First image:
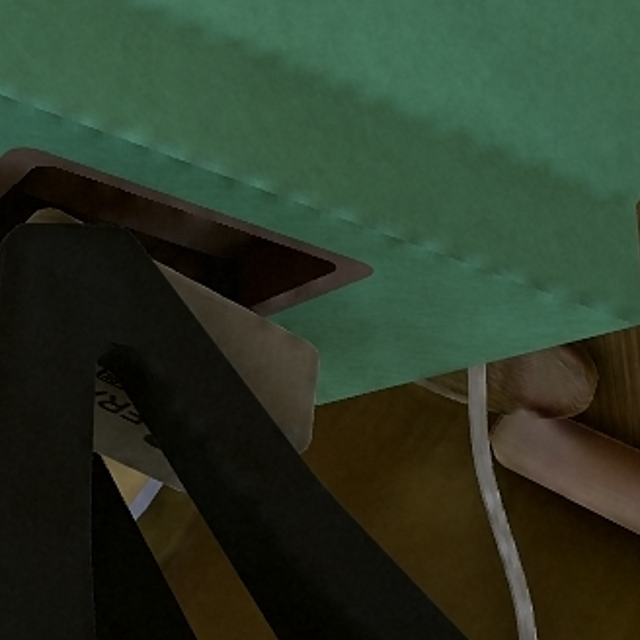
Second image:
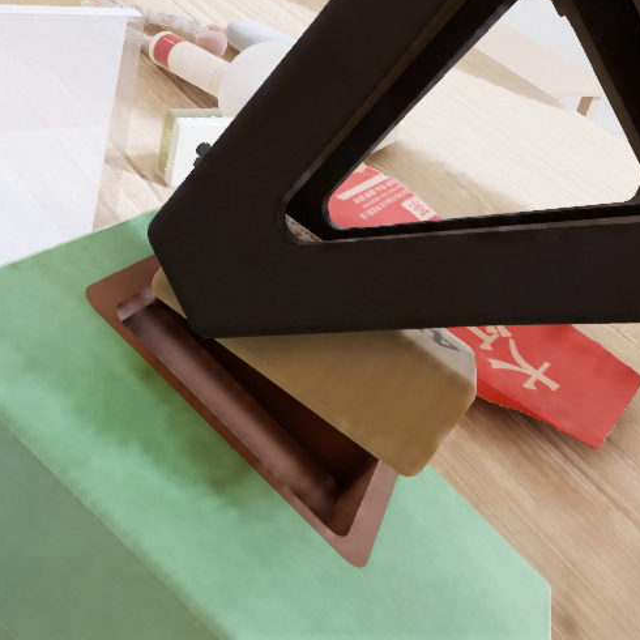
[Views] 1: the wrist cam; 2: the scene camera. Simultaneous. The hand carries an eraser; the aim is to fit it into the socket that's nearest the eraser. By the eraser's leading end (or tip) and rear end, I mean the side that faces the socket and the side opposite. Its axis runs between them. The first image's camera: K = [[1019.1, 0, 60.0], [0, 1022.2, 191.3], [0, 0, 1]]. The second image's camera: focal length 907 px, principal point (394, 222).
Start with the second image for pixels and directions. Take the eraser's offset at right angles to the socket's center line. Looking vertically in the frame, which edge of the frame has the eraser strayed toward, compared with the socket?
The bottom edge
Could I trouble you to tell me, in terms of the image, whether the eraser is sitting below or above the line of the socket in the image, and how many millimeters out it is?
Below, 1 mm
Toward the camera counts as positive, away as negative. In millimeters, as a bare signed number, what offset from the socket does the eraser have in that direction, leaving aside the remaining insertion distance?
3
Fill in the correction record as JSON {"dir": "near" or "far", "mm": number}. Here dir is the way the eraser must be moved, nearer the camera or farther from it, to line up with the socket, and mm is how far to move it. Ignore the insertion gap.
{"dir": "far", "mm": 3}
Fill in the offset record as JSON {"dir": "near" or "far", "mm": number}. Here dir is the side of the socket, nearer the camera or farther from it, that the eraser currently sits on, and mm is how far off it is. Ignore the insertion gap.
{"dir": "near", "mm": 3}
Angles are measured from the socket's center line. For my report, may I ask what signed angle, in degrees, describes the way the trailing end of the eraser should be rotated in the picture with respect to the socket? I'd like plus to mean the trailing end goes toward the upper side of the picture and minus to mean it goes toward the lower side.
-10°
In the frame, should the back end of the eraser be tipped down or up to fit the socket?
down
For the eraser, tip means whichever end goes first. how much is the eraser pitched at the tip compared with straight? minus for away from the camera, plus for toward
+8°
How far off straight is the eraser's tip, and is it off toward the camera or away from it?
8°, toward the camera
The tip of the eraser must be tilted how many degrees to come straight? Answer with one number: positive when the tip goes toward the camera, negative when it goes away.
-8°
